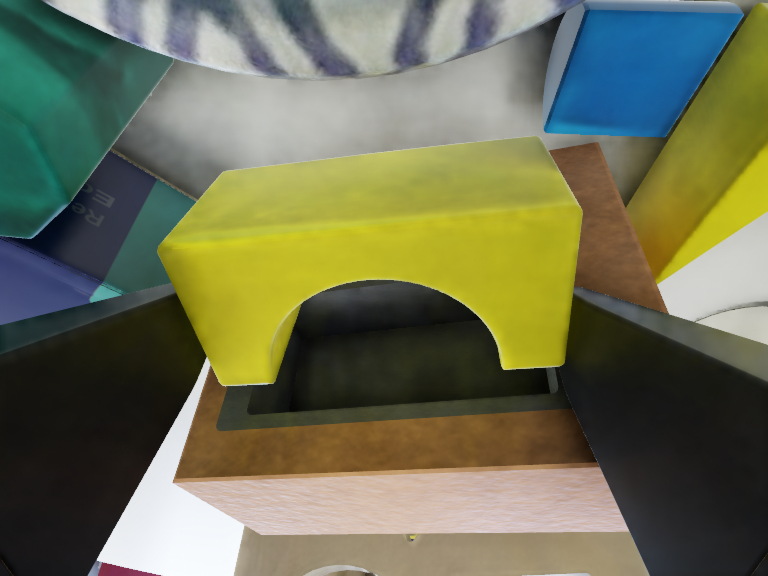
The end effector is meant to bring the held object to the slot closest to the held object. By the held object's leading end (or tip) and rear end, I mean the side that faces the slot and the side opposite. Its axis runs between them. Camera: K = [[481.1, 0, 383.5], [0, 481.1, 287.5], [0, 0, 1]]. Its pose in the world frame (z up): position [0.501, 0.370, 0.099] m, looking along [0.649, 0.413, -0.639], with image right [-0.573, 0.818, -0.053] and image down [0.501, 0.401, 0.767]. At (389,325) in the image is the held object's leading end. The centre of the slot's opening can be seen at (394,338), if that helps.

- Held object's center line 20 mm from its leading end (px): (375,238)
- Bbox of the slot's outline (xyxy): [246, 265, 561, 415]
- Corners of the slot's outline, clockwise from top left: (275,298), (534,265), (561,393), (246,415)
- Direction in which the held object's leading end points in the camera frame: [0.13, 0.80, 0.58]
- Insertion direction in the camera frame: [0.25, 0.63, 0.74]
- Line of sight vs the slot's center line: 36.6°
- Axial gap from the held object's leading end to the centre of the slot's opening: 7.9 mm
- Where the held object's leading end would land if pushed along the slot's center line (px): (398,347)
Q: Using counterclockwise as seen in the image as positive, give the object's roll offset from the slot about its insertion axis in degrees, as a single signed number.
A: 2.4
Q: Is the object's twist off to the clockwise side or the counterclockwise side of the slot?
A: counterclockwise
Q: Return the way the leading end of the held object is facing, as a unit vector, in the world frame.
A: [0.70, 0.67, 0.24]
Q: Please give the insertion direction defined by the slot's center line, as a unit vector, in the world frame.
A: [0.65, 0.76, 0.00]
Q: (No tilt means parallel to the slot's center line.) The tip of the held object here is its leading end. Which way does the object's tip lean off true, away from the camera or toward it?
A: Toward
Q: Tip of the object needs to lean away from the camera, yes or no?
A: Yes
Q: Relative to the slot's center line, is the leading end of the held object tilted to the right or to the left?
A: Left
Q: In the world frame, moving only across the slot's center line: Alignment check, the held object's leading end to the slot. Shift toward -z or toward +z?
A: -z
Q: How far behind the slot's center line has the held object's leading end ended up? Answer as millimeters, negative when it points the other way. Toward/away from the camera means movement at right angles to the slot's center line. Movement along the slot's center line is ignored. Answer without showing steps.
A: -2.6
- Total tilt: 14.9°
